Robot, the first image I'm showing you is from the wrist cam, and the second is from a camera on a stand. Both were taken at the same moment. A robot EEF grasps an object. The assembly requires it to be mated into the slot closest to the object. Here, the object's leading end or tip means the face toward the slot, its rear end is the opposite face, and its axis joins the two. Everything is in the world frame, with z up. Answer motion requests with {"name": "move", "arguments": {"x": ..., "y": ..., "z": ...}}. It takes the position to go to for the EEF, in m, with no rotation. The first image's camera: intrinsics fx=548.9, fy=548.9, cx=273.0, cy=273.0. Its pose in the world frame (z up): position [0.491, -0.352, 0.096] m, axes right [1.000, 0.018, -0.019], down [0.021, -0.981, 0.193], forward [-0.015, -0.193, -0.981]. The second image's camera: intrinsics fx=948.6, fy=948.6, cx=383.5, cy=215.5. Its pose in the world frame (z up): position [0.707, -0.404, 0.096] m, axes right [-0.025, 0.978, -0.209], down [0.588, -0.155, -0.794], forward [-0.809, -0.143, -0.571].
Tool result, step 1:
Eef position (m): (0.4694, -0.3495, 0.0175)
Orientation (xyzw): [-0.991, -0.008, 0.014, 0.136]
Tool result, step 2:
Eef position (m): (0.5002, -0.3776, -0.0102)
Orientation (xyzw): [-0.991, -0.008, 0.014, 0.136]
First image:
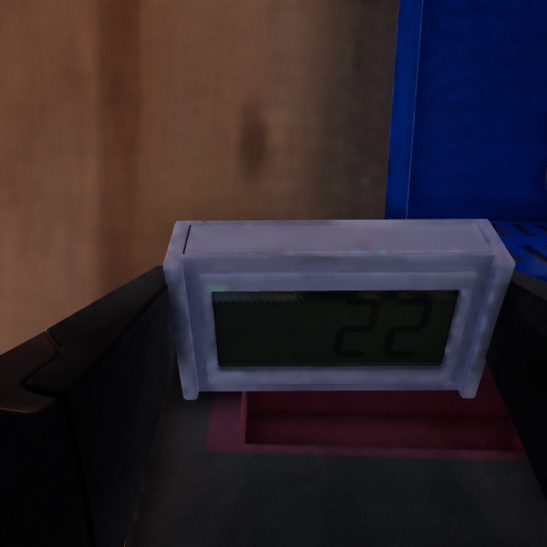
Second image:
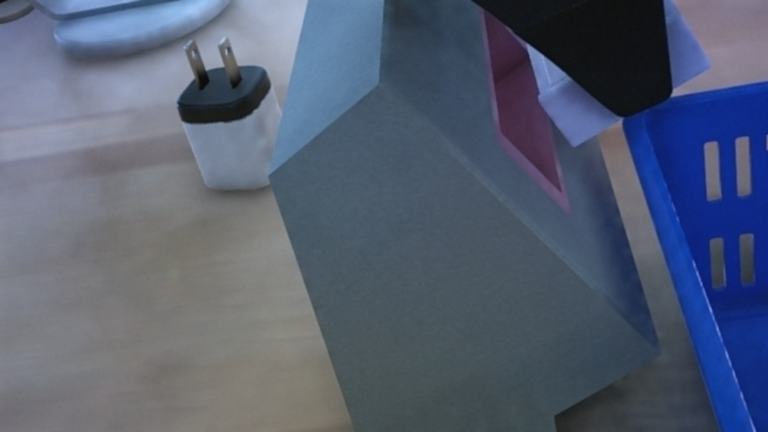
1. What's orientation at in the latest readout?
[-0.991, -0.008, 0.014, 0.136]

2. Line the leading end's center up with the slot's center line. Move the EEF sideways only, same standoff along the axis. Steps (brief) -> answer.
Now at (0.5002, -0.3776, -0.0102)
Move by (0.0140, -0.0024, 0.0039)
x: 0.5002 + 0.0140 = 0.5142
y: -0.3776 - 0.0024 = -0.3800
z: -0.0102 + 0.0039 = -0.0063
So: {"name": "move", "arguments": {"x": 0.5142, "y": -0.3800, "z": -0.0063}}
